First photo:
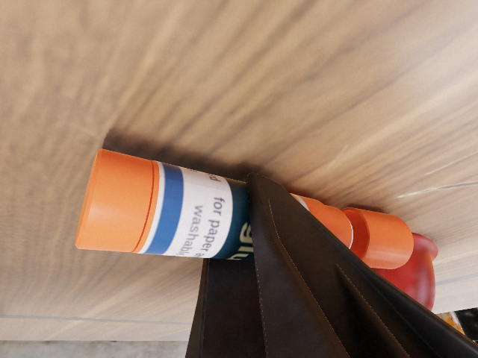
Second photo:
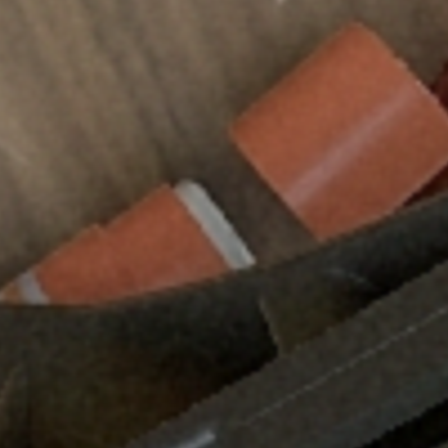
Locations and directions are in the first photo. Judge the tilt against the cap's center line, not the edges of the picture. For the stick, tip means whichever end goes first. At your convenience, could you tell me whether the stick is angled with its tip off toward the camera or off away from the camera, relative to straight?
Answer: Away
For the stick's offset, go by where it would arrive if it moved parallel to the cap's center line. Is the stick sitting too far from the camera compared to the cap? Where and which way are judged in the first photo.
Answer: No
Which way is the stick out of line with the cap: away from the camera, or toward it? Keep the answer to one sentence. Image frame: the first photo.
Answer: It is out of line toward the camera.
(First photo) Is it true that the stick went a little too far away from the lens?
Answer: No
